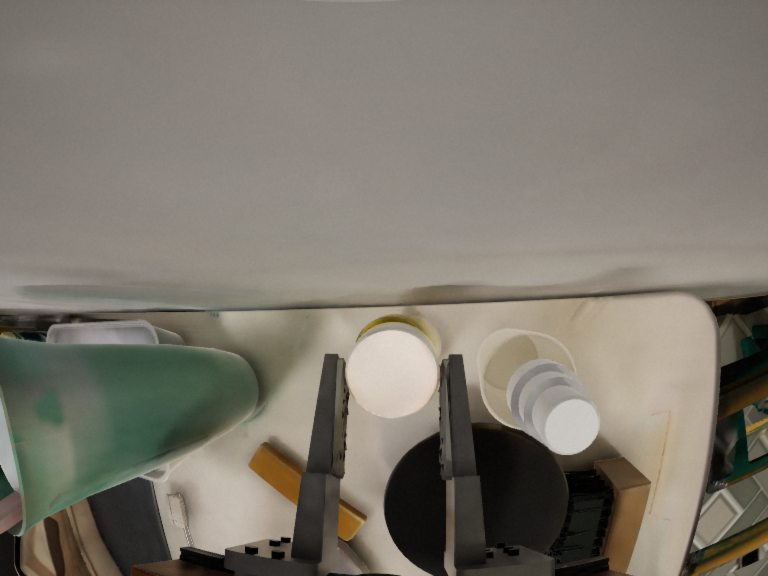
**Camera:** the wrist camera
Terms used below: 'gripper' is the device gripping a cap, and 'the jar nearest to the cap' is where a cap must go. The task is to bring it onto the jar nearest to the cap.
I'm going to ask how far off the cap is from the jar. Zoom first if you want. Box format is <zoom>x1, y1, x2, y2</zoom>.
<zoom>320, 300, 490, 470</zoom>
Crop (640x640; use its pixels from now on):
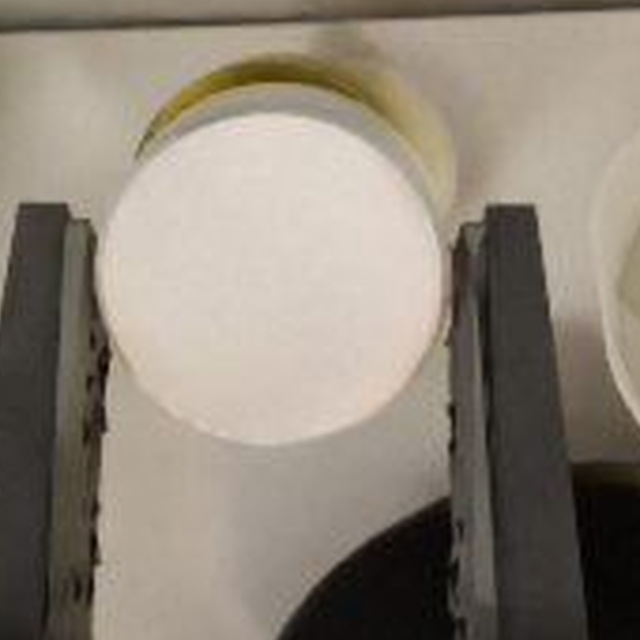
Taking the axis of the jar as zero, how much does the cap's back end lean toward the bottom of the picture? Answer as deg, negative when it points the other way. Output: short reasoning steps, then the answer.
Leading end at (279, 246)
10 mm back along its center line: (274, 271)
If it were straight, that would be at (256, 258)
The difference has a component of 12.5 px toward the bottom of the picture
At about 11.25 px/mm, that's 12.5 / 11.25 = 1.1 mm
Its back end leans asin(1.1 / 10) = 6° that way, so its leading end points toward the top of the picture
Answer: 6
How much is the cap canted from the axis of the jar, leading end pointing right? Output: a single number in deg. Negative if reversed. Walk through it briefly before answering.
Leading end at (279, 246)
10 mm back along its center line: (274, 271)
If it were straight, that would be at (256, 258)
The difference has a component of 17.0 px right
At about 11.18 px/mm, that's 17.0 / 11.18 = 1.5 mm
Its back end leans asin(1.5 / 10) = 9° that way, so its leading end points left
Answer: -9
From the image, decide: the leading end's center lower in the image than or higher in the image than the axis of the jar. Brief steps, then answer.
Leading end at (279, 246), jar at (241, 211)
Gap along the axis ≈ 16.1 mm
Pushed straight on, it lands at (310, 229)
Its miss has a component of 16.5 px toward the bottom of the picture
Scale that way ≈ 9.36 px/mm
Offset = 16.5 / 9.36 = 1.8 mm
Answer: lower
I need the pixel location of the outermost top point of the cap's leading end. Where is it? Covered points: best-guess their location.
(278, 80)
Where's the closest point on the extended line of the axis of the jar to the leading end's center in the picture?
(203, 225)
